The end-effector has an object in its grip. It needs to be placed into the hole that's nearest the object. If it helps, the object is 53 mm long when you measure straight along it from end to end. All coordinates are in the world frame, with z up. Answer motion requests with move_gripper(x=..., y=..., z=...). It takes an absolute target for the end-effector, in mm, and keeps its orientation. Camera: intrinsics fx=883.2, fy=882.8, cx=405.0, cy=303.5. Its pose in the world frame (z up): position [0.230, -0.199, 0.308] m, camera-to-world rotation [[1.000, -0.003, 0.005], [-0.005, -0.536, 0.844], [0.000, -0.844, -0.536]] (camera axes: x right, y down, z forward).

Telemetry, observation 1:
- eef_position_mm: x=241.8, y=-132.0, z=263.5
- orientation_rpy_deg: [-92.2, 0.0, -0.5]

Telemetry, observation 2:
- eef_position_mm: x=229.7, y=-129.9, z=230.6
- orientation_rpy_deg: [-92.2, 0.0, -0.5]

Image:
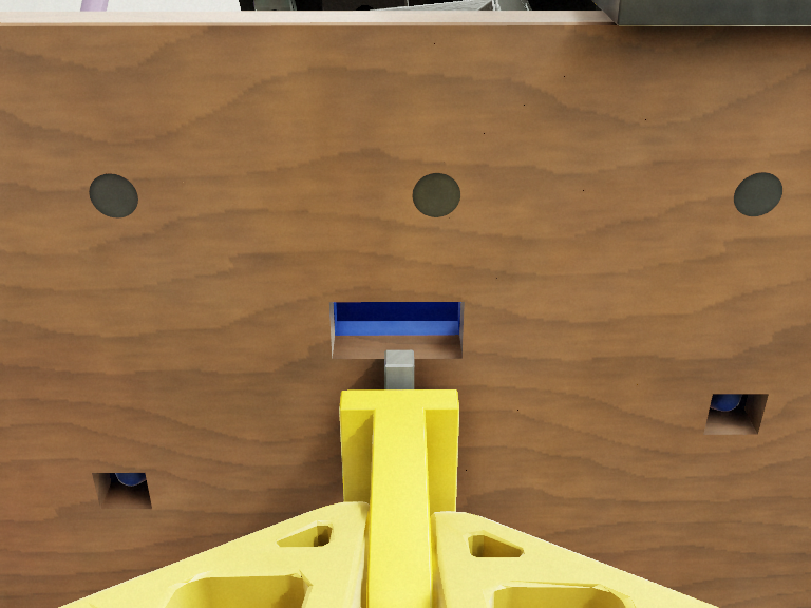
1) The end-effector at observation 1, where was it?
x=241.8, y=-132.0, z=263.5
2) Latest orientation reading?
[-92.2, 0.0, -0.5]
